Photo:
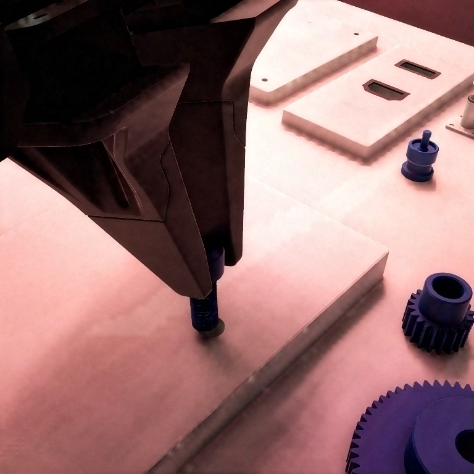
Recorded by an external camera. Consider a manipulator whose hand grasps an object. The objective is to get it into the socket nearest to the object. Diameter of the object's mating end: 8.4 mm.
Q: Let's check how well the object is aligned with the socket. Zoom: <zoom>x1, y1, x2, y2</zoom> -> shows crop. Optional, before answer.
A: <zoom>150, 280, 250, 380</zoom>
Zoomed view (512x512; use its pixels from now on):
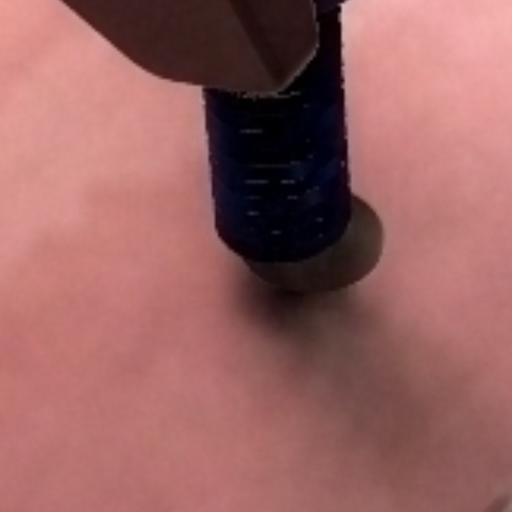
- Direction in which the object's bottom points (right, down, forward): [0.00, 0.81, 0.58]

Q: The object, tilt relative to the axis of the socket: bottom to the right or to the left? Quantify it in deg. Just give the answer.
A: Right, 4°
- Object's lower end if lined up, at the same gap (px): (312, 202)
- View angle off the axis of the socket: 44°
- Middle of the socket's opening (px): (310, 235)
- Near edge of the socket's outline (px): (307, 290)
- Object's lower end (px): (283, 221)

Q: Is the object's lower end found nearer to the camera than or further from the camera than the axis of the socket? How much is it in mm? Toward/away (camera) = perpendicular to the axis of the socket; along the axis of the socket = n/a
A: Nearer, 1.7 mm
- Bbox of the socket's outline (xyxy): [237, 183, 383, 290]
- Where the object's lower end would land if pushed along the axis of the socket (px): (281, 255)
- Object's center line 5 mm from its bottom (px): (280, 159)
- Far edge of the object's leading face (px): (286, 174)

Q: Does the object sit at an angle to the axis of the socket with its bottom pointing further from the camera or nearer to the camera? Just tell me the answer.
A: Nearer

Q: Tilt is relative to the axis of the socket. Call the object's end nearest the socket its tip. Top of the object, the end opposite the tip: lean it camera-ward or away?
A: Camera-ward
